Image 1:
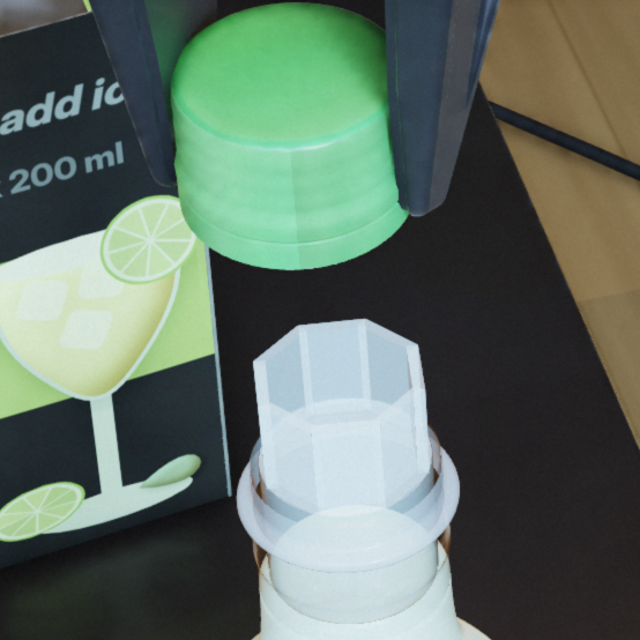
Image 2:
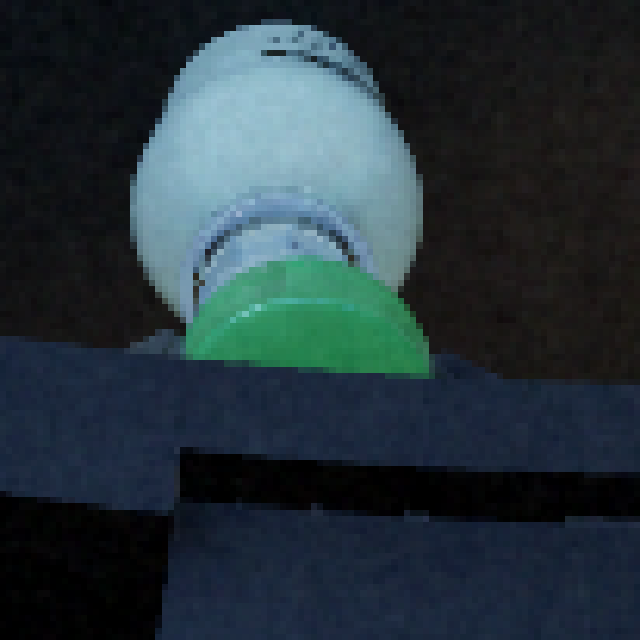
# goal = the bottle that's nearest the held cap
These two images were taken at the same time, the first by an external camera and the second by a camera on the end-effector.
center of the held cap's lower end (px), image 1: (298, 191)
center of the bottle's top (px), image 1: (338, 375)
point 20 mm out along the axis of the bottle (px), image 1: (327, 239)
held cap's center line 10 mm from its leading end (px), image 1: (292, 119)
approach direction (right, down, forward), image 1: [0.03, 0.74, 0.68]
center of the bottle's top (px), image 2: (280, 328)
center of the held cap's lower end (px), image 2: (304, 375)
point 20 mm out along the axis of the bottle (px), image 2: (282, 378)
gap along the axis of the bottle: 29.3 mm
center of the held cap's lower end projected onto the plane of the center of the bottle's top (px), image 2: (297, 302)
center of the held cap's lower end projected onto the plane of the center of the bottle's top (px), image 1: (316, 393)
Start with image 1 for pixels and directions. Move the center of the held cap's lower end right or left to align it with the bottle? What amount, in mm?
2.7 mm right
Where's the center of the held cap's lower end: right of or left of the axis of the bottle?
left
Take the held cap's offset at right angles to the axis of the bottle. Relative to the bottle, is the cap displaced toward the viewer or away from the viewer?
Toward the viewer
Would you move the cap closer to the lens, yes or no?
No
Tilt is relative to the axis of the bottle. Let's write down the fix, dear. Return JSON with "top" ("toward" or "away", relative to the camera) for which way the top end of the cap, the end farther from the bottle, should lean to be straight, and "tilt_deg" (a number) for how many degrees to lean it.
{"top": "away", "tilt_deg": 3}
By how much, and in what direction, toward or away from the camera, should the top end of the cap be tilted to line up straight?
3° away from the camera
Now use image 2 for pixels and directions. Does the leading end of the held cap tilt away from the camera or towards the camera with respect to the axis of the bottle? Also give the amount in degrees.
3° away
